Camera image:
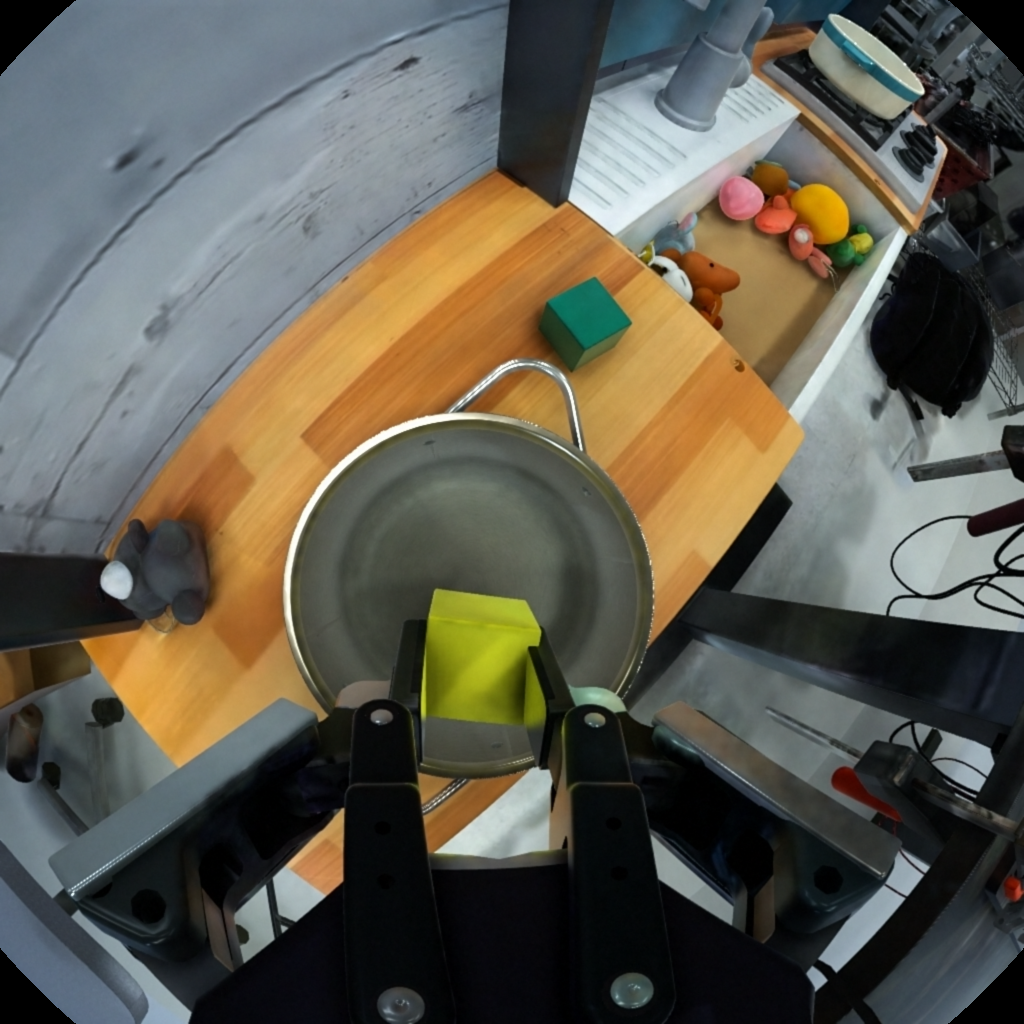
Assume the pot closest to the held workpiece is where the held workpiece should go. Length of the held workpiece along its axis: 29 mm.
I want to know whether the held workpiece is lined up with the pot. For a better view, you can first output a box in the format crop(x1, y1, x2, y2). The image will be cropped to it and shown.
crop(160, 260, 770, 870)
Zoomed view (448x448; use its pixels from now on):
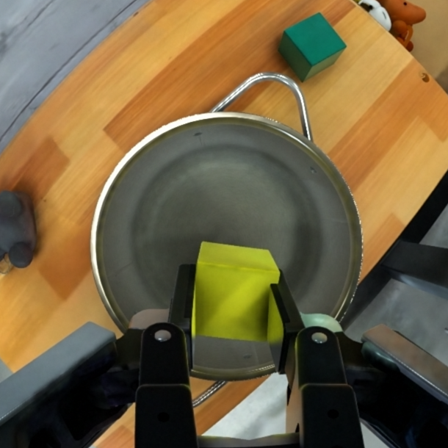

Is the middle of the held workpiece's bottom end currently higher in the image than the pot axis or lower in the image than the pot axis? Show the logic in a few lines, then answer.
Leading end at [231, 277], pot at [226, 253]
Gap along the axis ≈ 5.4 mm
Pushed straight in, it lands at [230, 274]
Its miss has a component of 21.2 px toward the bottom of the picture
Scale that way ≈ 2.19 px/mm
Offset = 21.2 / 2.19 = 9.7 mm
Answer: lower

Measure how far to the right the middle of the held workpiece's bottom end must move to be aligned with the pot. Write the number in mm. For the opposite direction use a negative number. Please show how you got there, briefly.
Leading end at [231, 277], pot at [226, 253]
Gap along the axis ≈ 5.4 mm
Pushed straight in, it lands at [230, 274]
Its miss has a component of 4.5 px to the right
Scale that way ≈ 2.24 px/mm
Offset = 4.5 / 2.24 = 2.0 mm
Answer: -2.0

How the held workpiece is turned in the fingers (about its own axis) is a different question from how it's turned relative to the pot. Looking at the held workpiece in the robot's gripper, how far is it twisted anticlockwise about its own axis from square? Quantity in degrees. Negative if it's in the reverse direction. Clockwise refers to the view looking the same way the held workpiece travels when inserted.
-6

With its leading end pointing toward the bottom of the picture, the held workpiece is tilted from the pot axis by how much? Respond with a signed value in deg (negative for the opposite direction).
-8

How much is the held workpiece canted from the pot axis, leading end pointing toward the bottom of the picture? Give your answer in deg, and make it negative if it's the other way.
-8

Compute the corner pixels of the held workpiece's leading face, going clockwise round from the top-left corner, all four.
[201, 240], [269, 249], [258, 309], [194, 302]

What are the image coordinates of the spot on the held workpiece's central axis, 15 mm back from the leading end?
[232, 289]

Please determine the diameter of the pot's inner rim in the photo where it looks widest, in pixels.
264

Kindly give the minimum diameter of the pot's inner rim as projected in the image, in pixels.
259

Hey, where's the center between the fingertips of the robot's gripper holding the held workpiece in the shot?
[229, 288]

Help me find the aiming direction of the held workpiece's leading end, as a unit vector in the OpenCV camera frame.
[-0.11, -0.08, 0.99]

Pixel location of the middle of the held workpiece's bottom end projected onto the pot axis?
[226, 255]
